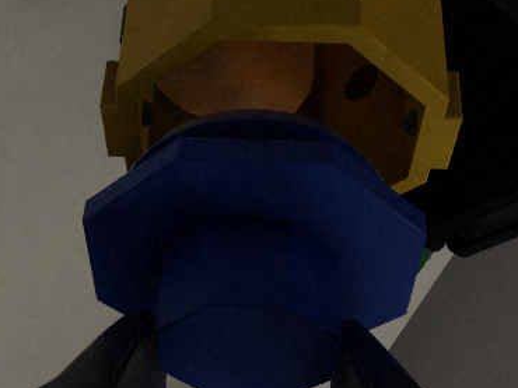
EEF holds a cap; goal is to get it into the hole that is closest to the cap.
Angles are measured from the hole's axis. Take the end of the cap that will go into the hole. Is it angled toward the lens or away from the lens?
Away from the lens

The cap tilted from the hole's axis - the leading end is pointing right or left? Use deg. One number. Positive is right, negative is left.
0

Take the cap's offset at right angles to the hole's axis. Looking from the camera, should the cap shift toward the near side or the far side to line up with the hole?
Near side

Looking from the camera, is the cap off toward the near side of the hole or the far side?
Far side
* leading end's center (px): (254,189)
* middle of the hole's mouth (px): (276,138)
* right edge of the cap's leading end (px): (376,193)
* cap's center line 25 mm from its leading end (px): (248,331)
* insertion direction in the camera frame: [0.08, -0.84, 0.54]
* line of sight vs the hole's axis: 51°
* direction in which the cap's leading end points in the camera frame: [0.08, -0.79, 0.60]
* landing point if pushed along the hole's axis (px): (255,168)
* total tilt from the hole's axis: 4°
